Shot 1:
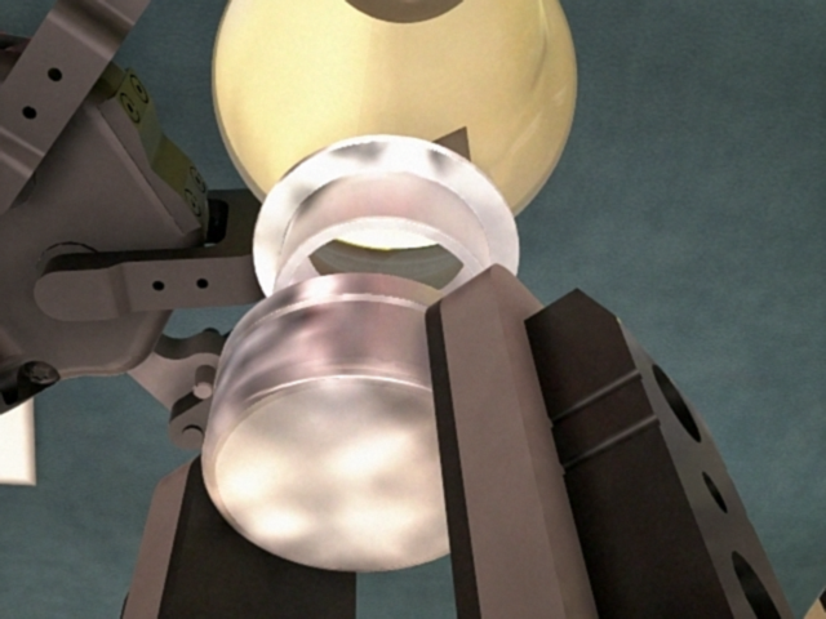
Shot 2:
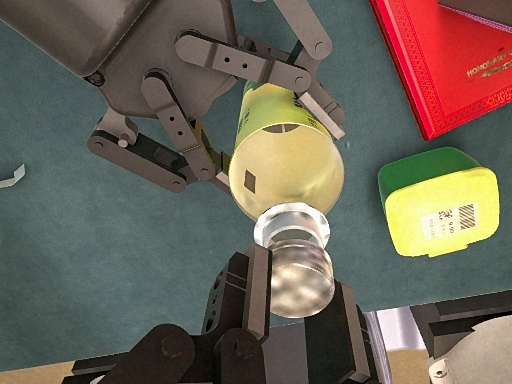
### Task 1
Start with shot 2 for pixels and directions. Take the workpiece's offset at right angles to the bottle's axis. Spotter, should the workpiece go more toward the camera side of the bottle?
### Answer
No
